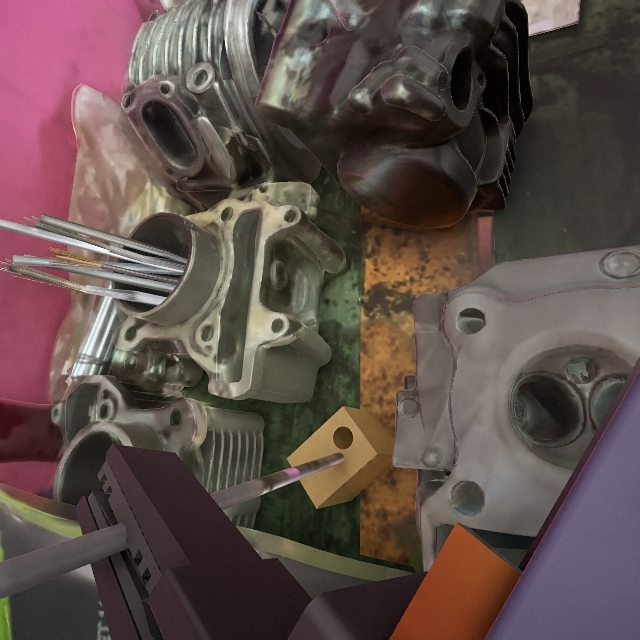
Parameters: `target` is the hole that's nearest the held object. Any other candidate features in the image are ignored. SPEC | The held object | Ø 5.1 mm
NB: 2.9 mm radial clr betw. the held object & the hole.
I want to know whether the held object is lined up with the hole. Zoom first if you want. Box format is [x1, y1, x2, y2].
[280, 410, 400, 530]
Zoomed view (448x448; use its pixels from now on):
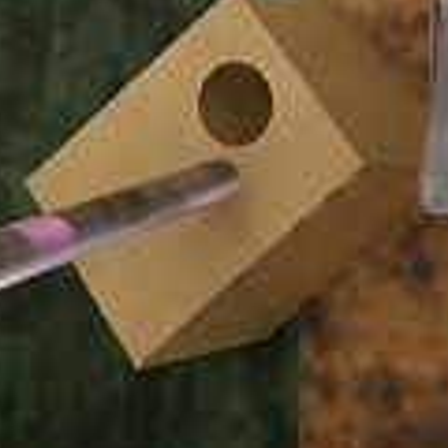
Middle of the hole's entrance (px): (235, 104)
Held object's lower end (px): (224, 177)
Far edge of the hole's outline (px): (197, 104)
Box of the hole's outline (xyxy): [198, 61, 273, 147]
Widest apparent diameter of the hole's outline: 86 px
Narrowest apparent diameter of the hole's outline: 75 px
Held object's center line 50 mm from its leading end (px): (78, 230)
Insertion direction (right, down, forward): [0.47, 0.26, 0.84]
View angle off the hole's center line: 25 degrees
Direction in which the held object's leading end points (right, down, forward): [0.34, 0.19, 0.92]
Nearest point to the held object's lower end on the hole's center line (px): (228, 103)
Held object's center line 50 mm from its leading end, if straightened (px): (16, 185)
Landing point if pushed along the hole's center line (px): (231, 177)
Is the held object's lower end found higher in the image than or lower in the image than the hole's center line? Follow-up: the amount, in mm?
Lower, 9.3 mm
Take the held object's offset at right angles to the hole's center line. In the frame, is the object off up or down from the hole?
down
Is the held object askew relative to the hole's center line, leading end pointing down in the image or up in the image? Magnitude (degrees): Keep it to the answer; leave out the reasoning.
Up, 5 degrees
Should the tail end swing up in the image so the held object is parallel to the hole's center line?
Yes
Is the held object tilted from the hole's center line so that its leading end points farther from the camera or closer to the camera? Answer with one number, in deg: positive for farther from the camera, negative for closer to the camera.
8
